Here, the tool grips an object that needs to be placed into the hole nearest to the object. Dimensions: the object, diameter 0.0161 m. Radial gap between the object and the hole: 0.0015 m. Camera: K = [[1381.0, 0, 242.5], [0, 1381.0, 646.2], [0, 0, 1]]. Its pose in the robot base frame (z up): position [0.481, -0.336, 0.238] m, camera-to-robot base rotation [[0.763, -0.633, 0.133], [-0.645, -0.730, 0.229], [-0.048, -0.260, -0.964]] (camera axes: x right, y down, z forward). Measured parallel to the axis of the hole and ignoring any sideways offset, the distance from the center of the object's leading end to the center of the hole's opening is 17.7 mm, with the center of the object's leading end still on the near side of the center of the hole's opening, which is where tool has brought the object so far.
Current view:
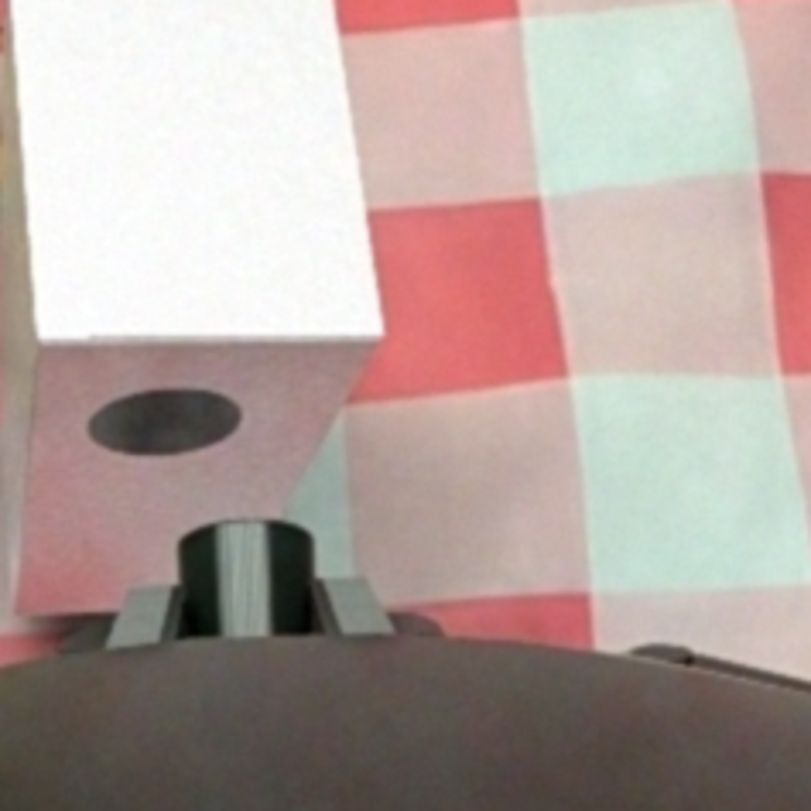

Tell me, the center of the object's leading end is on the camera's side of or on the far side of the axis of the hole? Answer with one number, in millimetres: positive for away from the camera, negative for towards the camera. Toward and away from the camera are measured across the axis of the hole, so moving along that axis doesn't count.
-3.7

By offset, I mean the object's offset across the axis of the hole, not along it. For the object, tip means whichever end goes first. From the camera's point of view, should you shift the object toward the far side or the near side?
The far side

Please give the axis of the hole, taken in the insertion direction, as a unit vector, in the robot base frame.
[0.56, 0.83, 0.00]

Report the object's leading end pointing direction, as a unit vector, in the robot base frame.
[0.61, 0.79, -0.01]

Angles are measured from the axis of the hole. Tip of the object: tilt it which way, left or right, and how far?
4° to the left

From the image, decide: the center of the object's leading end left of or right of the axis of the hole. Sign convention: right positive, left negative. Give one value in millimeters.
8.0

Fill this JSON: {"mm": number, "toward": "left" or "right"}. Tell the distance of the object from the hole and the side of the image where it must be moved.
{"mm": 8.0, "toward": "left"}

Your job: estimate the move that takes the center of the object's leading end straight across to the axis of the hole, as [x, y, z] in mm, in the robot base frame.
[-6.7, 4.5, -3.4]
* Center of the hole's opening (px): (165, 424)
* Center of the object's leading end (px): (245, 542)
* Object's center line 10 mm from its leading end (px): (249, 624)
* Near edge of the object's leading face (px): (244, 517)
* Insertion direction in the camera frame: [-0.11, -0.96, 0.26]
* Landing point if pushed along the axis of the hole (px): (229, 404)
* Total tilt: 4°
